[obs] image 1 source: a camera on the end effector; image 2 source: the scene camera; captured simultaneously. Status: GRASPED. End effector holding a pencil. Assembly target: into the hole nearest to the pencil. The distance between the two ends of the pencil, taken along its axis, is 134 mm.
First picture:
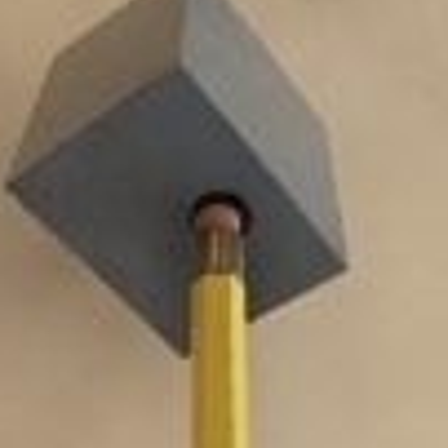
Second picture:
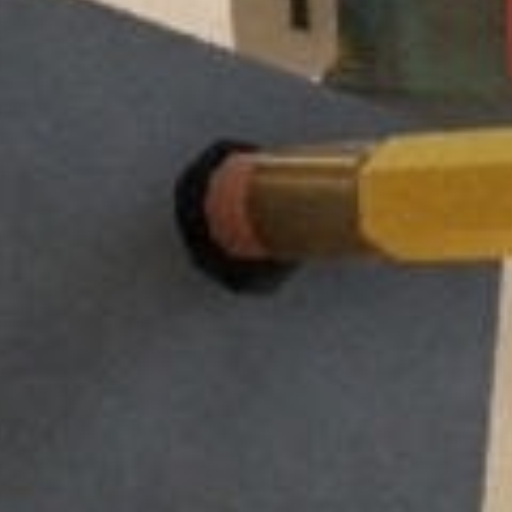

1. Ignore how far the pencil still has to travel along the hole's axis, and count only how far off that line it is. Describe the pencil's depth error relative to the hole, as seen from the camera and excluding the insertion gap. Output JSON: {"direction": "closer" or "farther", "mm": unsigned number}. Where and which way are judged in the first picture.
{"direction": "closer", "mm": 0.9}
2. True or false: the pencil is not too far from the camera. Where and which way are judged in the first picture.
True
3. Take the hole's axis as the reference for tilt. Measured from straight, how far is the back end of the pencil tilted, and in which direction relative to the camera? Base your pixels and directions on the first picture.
17°, away from the camera
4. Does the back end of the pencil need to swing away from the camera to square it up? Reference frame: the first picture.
No
